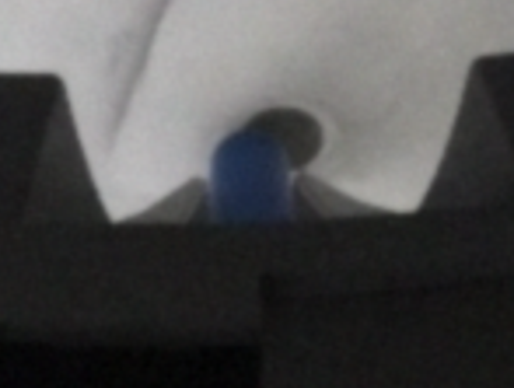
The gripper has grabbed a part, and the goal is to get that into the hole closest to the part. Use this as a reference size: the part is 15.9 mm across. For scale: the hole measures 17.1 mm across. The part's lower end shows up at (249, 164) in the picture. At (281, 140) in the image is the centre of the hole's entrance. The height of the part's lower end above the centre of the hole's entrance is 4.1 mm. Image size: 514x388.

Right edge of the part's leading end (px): (288, 162)
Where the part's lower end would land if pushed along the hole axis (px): (249, 152)
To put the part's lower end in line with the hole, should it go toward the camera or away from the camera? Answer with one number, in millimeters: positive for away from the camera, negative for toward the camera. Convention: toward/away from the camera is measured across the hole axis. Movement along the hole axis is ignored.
-2.8
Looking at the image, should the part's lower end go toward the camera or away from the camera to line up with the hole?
Toward
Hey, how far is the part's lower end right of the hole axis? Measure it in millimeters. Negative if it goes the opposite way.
-6.7
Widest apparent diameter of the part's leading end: 78 px
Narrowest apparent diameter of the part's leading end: 68 px
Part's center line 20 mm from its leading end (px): (251, 207)
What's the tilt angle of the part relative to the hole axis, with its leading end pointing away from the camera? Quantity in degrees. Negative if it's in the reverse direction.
14
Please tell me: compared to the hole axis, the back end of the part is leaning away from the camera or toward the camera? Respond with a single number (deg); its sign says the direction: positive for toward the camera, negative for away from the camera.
14
